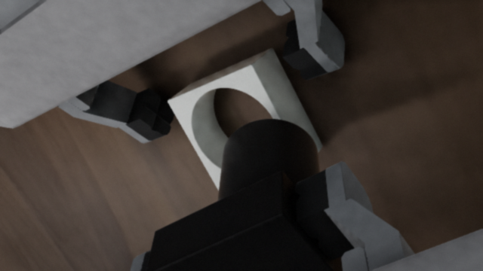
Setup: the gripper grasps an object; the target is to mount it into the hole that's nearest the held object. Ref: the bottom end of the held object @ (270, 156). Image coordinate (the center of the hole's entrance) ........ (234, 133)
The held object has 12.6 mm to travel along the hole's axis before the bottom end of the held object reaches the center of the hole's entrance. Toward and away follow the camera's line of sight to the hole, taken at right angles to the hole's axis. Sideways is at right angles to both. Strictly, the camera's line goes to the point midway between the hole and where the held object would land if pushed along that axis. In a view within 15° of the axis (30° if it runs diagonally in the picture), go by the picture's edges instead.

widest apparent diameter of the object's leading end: 95 px
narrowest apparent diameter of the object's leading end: 74 px
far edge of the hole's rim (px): (210, 160)
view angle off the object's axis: 39°
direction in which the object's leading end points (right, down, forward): [0.04, -0.59, 0.80]
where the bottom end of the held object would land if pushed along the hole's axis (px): (283, 141)
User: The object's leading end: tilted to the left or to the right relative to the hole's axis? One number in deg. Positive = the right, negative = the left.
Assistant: -23
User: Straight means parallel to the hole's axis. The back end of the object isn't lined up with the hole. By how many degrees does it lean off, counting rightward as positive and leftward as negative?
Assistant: +23°
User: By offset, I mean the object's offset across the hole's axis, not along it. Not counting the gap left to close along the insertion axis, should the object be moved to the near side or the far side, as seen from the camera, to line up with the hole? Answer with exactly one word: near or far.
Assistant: far
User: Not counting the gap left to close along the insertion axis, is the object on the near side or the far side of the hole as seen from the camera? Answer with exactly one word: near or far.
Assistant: near
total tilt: 25°
